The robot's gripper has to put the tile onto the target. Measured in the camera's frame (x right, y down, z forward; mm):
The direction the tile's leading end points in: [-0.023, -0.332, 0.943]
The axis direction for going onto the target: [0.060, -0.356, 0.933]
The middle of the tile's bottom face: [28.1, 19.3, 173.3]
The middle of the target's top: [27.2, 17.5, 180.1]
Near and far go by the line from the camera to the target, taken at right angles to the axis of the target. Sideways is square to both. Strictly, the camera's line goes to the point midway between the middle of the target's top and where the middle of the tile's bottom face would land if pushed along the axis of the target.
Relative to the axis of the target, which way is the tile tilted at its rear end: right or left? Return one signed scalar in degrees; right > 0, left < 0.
5
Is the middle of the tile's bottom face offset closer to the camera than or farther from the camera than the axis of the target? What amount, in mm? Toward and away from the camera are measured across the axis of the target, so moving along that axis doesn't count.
0.4 mm closer
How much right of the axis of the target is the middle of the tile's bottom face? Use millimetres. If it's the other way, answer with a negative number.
1.5
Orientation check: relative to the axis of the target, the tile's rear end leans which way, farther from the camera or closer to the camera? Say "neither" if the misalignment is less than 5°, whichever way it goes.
neither
